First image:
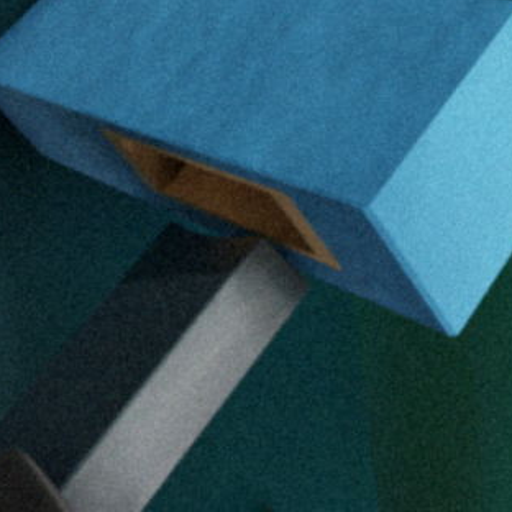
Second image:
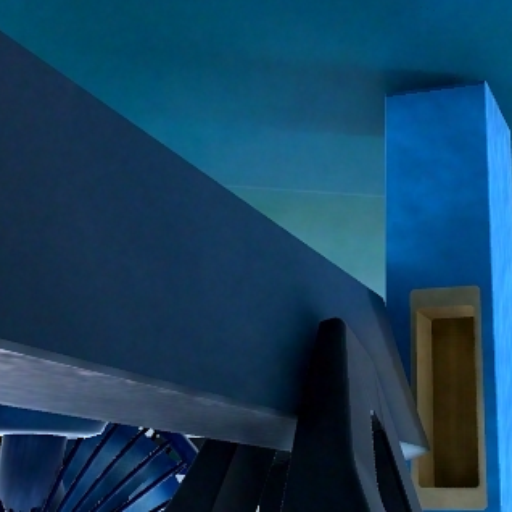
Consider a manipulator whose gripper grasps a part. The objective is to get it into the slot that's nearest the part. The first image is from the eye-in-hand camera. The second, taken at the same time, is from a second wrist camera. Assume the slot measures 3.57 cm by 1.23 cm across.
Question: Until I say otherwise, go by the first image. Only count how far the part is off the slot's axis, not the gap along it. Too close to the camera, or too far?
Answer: Too far.
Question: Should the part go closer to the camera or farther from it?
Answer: Closer
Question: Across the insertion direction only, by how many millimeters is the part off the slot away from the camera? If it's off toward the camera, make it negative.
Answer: +10.5 mm
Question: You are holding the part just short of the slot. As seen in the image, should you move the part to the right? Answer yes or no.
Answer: No
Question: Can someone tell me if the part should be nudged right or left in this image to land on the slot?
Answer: It should be nudged left.
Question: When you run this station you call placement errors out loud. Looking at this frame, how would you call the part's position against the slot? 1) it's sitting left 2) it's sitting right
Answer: 2
